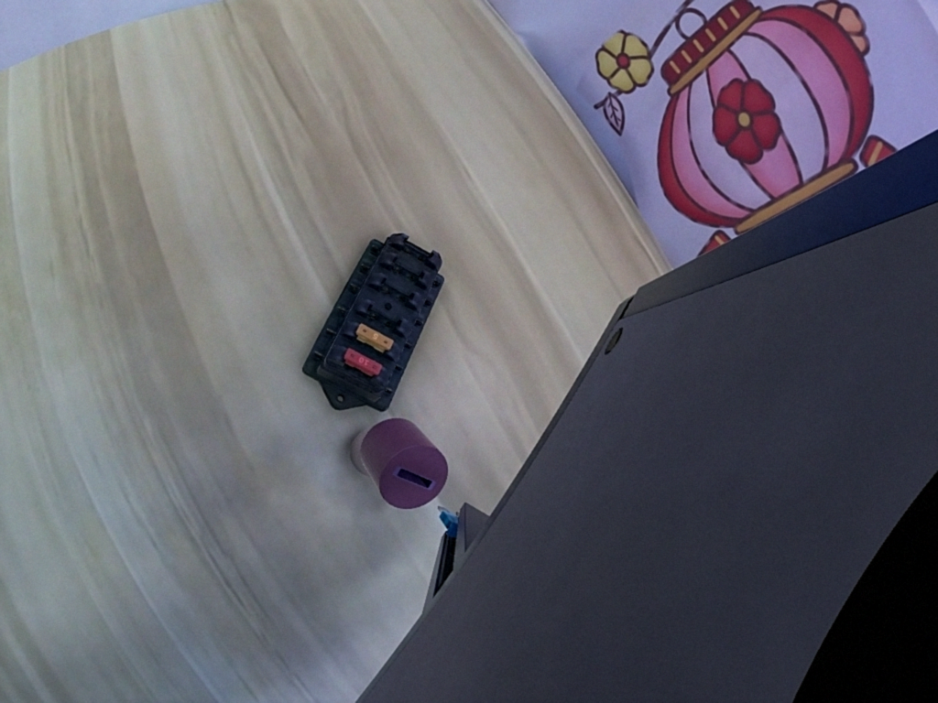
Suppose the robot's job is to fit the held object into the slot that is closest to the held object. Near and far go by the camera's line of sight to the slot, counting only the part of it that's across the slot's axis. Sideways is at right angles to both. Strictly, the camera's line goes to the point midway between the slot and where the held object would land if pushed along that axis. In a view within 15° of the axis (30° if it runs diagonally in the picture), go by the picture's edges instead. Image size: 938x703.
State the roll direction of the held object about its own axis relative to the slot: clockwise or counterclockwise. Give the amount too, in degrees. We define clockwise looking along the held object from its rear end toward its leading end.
counterclockwise, 3°

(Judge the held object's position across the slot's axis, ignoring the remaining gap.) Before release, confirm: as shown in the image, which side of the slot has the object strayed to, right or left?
Right

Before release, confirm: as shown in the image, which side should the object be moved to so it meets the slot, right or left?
Left

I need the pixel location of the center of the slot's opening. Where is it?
[414, 478]

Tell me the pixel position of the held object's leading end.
[450, 510]

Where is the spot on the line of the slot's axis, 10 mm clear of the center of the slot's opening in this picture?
[423, 489]

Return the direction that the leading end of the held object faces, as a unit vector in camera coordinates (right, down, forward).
[-0.43, -0.24, 0.87]

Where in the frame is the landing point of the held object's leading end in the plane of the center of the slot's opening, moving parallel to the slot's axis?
[421, 474]
